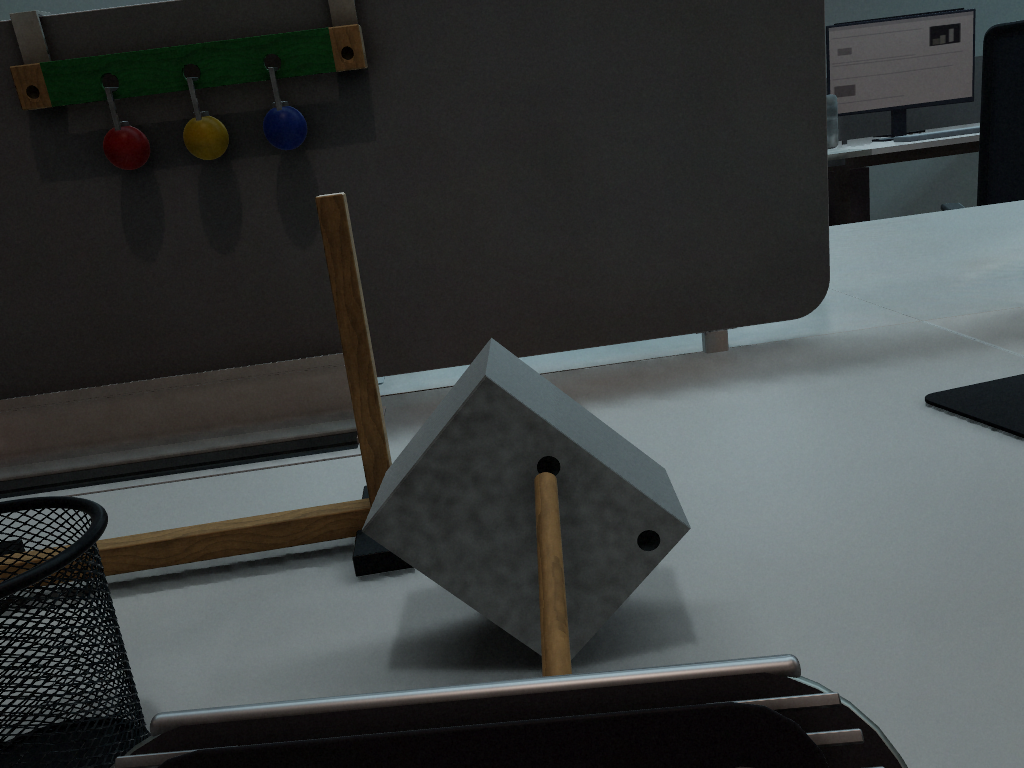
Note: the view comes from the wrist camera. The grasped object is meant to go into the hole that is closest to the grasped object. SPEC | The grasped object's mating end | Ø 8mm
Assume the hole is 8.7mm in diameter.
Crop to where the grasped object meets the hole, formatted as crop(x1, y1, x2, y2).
crop(510, 410, 630, 530)
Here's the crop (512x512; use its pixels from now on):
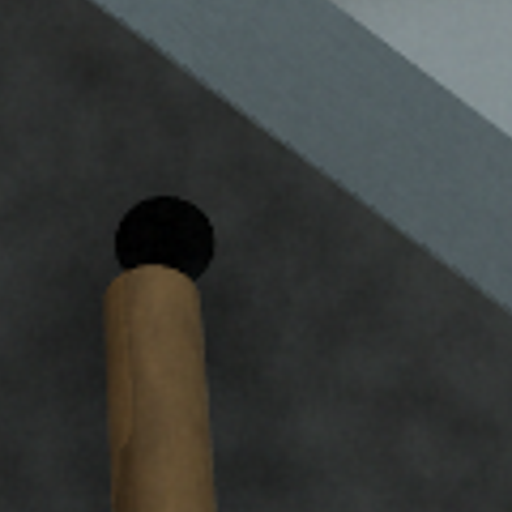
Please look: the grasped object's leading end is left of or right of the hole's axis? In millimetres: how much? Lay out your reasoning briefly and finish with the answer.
Leading end at [151, 294], hole at [164, 243]
Gap along the axis ≈ 18.3 mm
Pushed straight in, it lands at [146, 216]
Its miss has a component of 16.9 px left
Scale that way ≈ 11.49 px/mm
Offset = 16.9 / 11.49 = 1.5 mm
Answer: left, 1.5 mm
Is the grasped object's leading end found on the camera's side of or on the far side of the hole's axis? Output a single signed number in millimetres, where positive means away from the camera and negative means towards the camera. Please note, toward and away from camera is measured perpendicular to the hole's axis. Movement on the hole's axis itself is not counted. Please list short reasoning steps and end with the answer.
Leading end at [151, 294], hole at [164, 243]
Gap along the axis ≈ 18.3 mm
Pushed straight in, it lands at [146, 216]
Its miss has a component of 28.6 px towards the camera
Scale that way ≈ 10.78 px/mm
Offset = 28.6 / 10.78 = 2.7 mm
Answer: -2.7
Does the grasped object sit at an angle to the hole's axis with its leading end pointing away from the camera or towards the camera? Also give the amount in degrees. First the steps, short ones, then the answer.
If it were straight, the grasped object would be seen about 22° from end-on
It's seen about 39° from end-on
Its rear end leans 39 - 22 = 17° away from the camera, so its leading end points towards the camera
Answer: towards, 17°
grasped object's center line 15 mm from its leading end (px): [158, 415]
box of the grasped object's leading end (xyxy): [102, 256, 199, 332]
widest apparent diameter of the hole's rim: 100 px
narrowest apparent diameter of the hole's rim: 93 px
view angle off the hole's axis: 21°
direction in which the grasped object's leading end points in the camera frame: [-0.01, -0.54, 0.84]
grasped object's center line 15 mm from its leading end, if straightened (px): [155, 366]
